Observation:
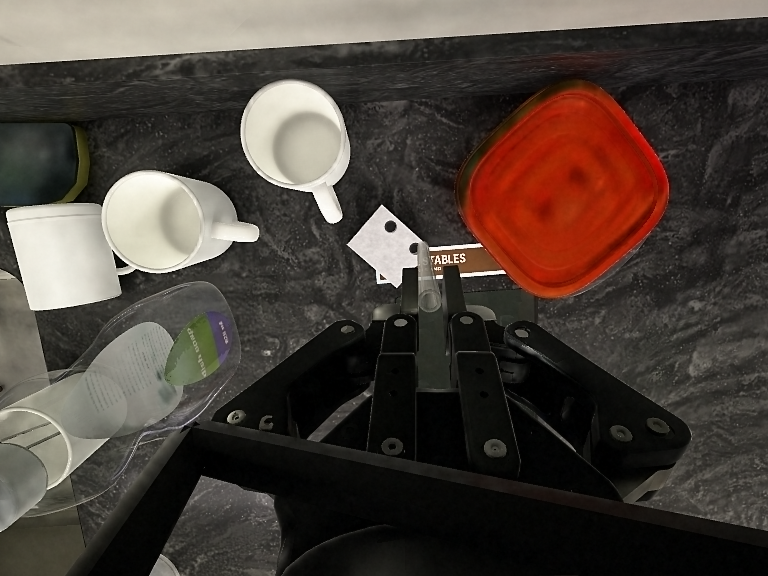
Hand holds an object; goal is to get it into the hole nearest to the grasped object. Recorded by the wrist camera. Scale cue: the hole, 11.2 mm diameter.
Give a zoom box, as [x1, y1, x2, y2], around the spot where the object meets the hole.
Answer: [370, 210, 470, 310]
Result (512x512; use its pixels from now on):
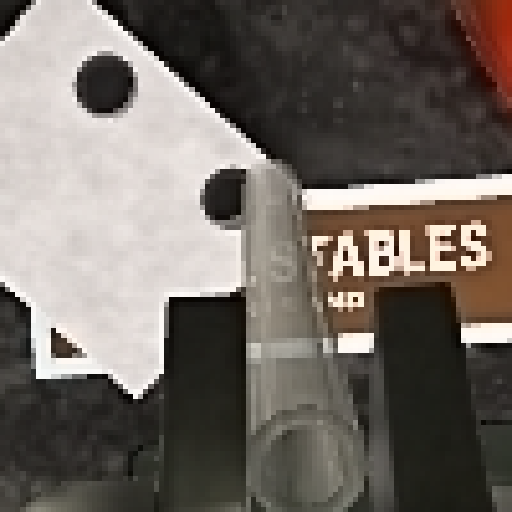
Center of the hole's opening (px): (232, 198)
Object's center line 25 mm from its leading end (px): (272, 204)
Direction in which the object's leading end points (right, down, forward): [0.08, -0.20, 0.98]
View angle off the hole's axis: 7.1°
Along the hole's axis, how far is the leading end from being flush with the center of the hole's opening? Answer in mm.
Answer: Hard to tell from nearly end-on: about 0 to 35 mm. A look from the side would help.
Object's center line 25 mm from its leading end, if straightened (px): (287, 199)
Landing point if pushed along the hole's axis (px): (269, 186)
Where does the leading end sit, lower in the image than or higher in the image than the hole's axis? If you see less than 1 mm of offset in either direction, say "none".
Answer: Higher
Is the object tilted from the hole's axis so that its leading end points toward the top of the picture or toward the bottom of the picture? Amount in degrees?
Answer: Up, 1.9°
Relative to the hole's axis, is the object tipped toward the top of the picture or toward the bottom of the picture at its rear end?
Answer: Down
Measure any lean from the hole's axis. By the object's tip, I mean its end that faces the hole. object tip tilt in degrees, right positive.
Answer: 5.4
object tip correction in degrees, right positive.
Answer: -5.4
